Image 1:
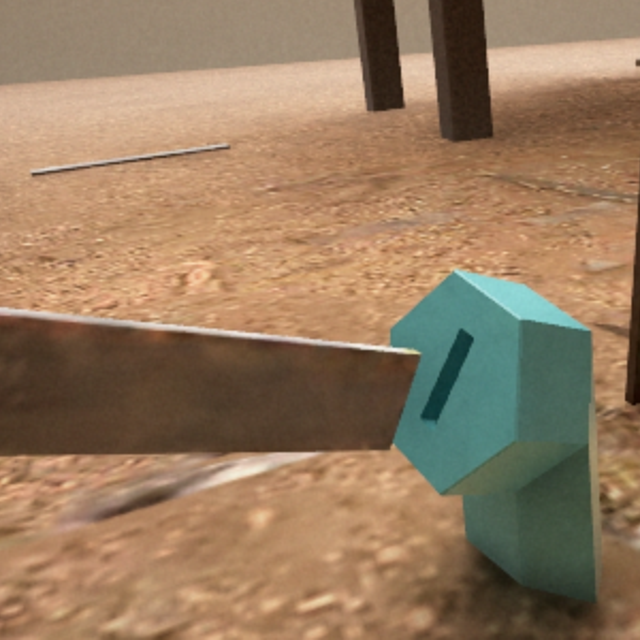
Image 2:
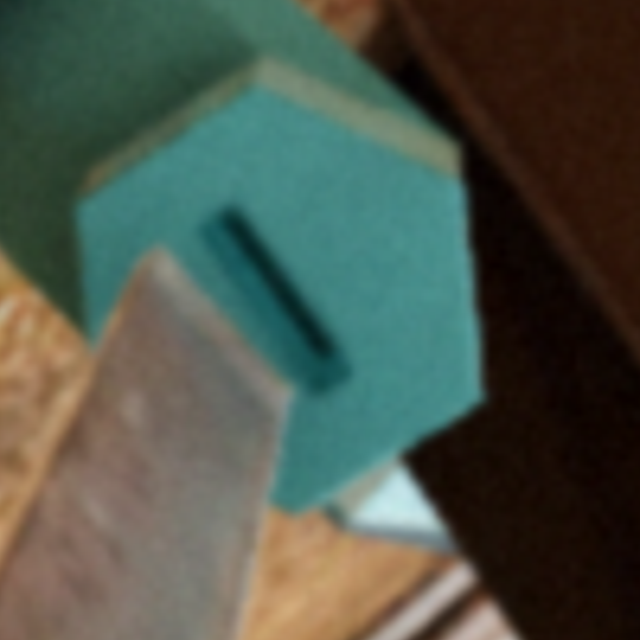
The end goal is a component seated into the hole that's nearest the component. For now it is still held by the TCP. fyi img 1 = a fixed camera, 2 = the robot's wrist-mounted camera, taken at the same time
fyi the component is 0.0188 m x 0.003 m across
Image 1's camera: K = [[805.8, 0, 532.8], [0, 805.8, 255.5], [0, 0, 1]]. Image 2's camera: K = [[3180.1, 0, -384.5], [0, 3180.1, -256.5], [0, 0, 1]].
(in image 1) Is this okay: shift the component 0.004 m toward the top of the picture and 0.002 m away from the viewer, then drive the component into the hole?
No. Twist the component 7° clockwise, as seen from its rear end. Then make that move, and guide it straight in.
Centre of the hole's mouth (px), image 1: (446, 379)
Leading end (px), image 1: (402, 400)
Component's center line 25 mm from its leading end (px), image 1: (278, 394)
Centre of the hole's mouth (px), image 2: (274, 300)
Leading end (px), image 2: (215, 325)
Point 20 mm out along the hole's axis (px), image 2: (264, 345)
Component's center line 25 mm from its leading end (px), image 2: (195, 383)
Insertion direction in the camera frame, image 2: [0.24, -0.04, 0.97]
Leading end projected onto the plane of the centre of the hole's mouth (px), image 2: (223, 299)
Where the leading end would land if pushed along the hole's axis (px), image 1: (452, 403)

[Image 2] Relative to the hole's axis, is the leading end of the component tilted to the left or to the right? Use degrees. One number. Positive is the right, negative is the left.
1

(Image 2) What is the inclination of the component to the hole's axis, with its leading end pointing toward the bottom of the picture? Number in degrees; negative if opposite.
1

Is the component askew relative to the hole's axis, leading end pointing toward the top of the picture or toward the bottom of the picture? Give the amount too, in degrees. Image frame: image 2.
1° down
